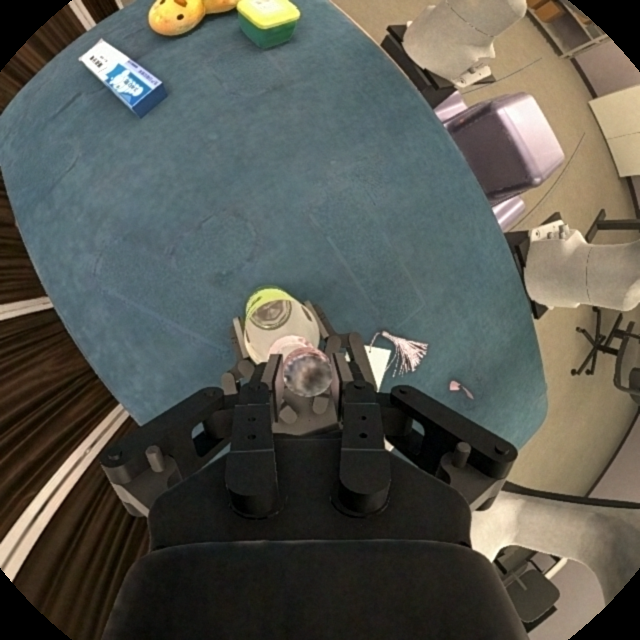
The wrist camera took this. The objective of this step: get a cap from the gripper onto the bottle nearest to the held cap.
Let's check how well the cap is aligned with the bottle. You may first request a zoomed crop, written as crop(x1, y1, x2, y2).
crop(240, 310, 350, 420)
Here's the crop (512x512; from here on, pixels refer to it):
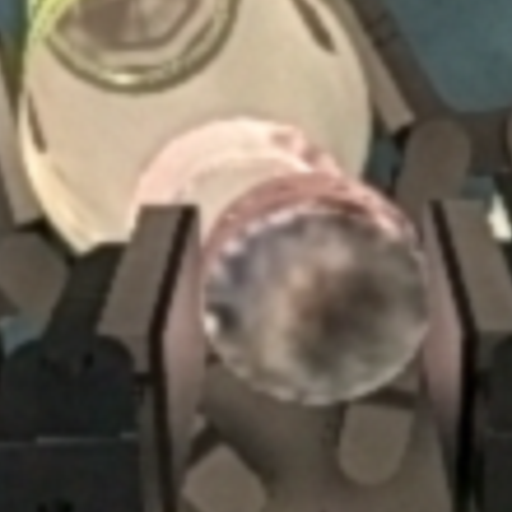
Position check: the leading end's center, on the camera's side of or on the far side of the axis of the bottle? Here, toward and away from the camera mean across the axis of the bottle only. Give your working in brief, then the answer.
Leading end at (312, 277), bottle at (251, 245)
Gap along the axis ≈ 12.7 mm
Pushed straight on, it lands at (298, 245)
Its miss has a component of 15.8 px away from the camera
Scale that way ≈ 7.05 px/mm
Offset = 15.8 / 7.05 = 2.2 mm
Answer: far side
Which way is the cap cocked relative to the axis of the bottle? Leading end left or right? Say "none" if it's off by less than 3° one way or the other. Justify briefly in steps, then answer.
Leading end at (312, 277)
10 mm back along its center line: (311, 314)
If it were straight, that would be at (324, 306)
The difference has a component of 14.6 px left
At about 8.52 px/mm, that's 14.6 / 8.52 = 1.7 mm
Its rear end leans asin(1.7 / 10) = 10° that way, so its leading end points right
Answer: right
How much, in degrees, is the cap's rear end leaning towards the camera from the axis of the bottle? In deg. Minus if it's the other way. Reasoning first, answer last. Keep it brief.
Leading end at (312, 277)
10 mm back along its center line: (311, 314)
If it were straight, that would be at (324, 306)
The difference has a component of 3.6 px away from the camera
At about 7.82 px/mm, that's 3.6 / 7.82 = 0.5 mm
Its rear end leans asin(0.5 / 10) = 3° that way, so its leading end points towards the camera
Answer: -3
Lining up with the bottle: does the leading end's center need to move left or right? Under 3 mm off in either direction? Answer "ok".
left
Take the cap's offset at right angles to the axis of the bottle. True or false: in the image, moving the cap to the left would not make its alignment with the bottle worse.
True
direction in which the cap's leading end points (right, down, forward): [-0.04, -0.27, 0.96]
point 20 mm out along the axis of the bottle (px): (268, 298)
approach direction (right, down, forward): [-0.19, -0.17, 0.97]
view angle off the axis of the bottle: 19°
